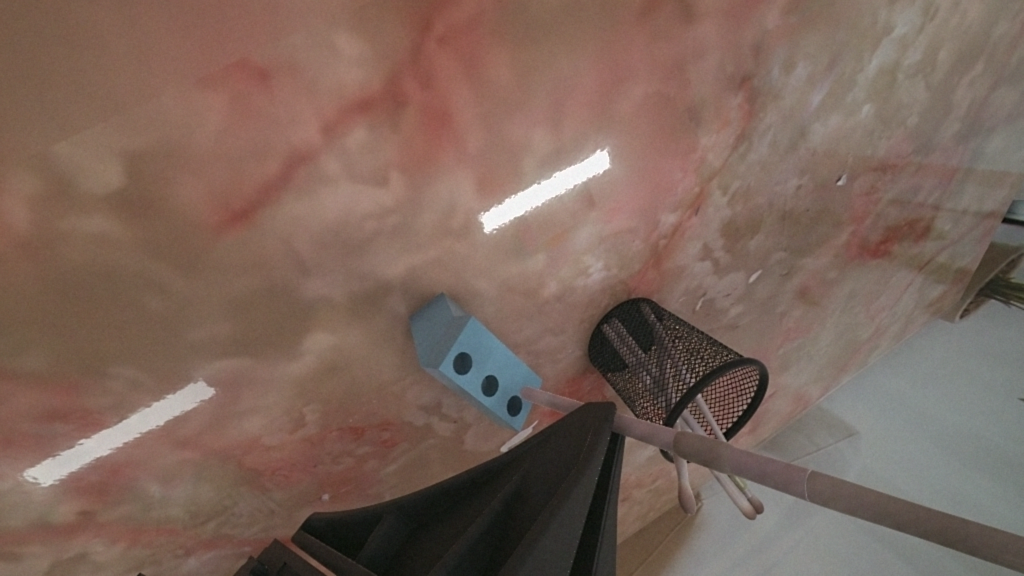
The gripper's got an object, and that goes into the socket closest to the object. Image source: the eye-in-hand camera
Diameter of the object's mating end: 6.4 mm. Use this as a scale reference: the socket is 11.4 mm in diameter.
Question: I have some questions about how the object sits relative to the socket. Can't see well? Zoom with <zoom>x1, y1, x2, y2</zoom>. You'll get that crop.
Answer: <zoom>460, 340, 570, 450</zoom>
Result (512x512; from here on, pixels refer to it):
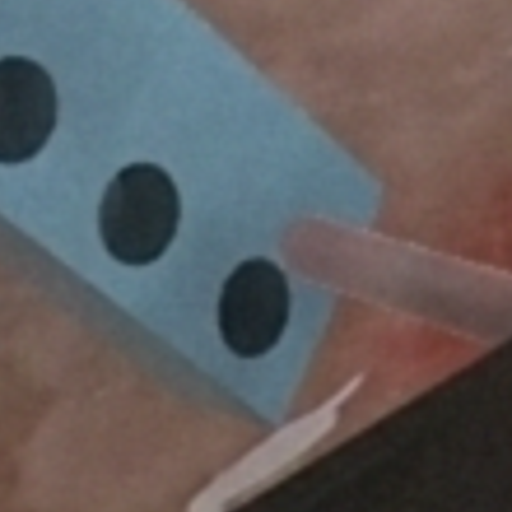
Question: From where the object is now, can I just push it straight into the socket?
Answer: No. Tilt the object's tail end 5° up in the image and 4° away from the camera, pivoting on its leading end. Shift the object 4.4 mm towards the camera. Then guide it straight in.
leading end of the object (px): x=291, y=241
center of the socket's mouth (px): x=140, y=213
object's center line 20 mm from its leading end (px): x=418, y=282
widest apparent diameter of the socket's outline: 106 px
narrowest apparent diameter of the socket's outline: 80 px
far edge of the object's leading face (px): x=310, y=244
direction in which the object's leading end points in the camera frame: [-0.58, 0.05, 0.82]
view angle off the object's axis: 39°
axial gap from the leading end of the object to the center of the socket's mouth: 20.5 mm
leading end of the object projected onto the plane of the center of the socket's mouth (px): x=169, y=219
